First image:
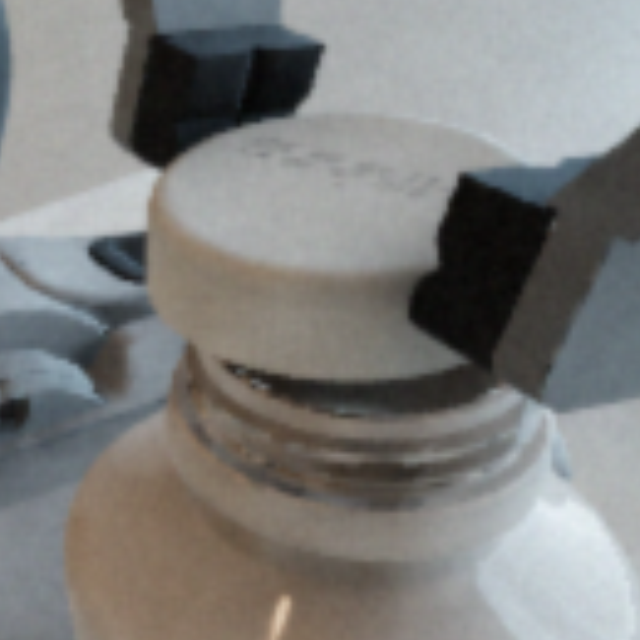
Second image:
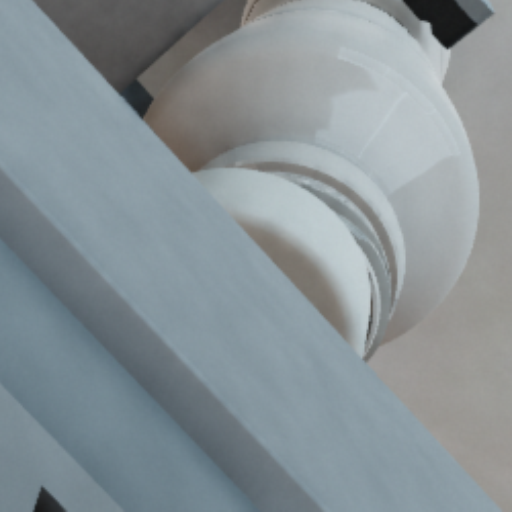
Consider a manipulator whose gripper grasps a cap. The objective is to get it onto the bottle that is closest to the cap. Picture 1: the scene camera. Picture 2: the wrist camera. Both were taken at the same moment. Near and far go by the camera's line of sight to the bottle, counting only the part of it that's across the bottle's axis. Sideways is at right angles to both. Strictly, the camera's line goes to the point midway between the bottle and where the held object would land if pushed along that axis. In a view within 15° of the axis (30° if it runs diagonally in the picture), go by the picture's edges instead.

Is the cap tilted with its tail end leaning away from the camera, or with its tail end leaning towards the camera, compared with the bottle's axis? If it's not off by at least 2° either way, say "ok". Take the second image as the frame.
ok
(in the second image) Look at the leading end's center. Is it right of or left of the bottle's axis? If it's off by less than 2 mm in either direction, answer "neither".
Left
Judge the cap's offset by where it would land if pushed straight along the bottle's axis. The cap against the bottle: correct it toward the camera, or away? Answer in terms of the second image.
away
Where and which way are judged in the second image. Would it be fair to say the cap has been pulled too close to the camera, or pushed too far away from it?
pulled
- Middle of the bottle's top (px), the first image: [359, 325]
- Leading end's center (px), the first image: [325, 280]
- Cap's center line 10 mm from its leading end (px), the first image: [333, 207]
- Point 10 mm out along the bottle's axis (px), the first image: [371, 252]
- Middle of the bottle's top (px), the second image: [268, 305]
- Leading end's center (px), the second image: [238, 289]
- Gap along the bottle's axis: 3.2 mm
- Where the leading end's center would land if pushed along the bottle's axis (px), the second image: [242, 279]
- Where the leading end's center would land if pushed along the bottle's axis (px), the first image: [322, 302]
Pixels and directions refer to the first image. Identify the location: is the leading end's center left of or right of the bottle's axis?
Left
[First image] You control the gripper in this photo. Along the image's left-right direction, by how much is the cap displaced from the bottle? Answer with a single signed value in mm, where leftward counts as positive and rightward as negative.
+4.1 mm
